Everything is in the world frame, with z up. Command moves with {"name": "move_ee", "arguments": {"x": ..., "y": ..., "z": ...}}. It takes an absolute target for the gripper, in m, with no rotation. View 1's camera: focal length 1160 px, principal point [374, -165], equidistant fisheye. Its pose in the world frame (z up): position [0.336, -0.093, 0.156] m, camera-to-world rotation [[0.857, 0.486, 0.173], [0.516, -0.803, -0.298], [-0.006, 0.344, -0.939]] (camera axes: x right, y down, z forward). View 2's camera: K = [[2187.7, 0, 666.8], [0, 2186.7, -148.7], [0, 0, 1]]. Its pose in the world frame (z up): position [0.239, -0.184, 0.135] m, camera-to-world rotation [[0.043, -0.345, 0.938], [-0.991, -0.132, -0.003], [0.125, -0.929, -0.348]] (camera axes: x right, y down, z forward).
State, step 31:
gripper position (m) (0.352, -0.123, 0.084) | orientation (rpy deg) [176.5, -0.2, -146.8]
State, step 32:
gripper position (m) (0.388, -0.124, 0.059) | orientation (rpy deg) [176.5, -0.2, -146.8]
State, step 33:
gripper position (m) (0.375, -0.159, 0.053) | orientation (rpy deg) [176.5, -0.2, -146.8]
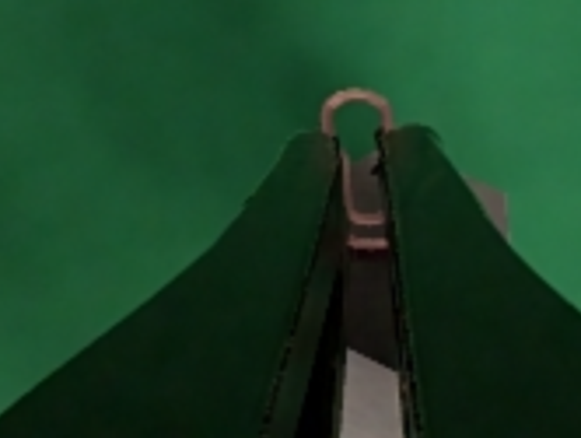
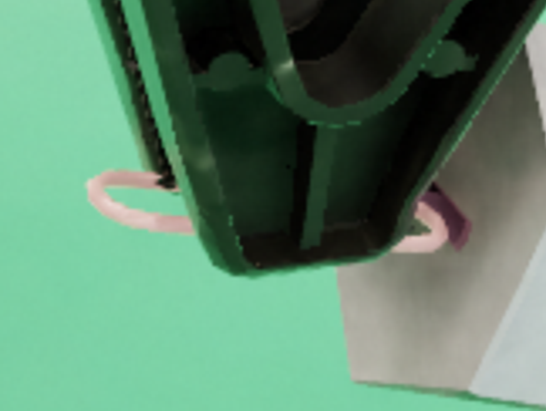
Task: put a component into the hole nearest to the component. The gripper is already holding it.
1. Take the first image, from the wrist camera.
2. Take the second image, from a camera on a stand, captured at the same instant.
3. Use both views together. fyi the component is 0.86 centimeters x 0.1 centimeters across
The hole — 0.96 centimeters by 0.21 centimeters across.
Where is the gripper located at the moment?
(0.375, -0.159, 0.053)

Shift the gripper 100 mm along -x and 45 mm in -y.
{"name": "move_ee", "arguments": {"x": 0.275, "y": -0.204, "z": 0.053}}

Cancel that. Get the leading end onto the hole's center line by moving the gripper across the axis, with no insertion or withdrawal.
{"name": "move_ee", "arguments": {"x": 0.377, "y": -0.158, "z": 0.053}}
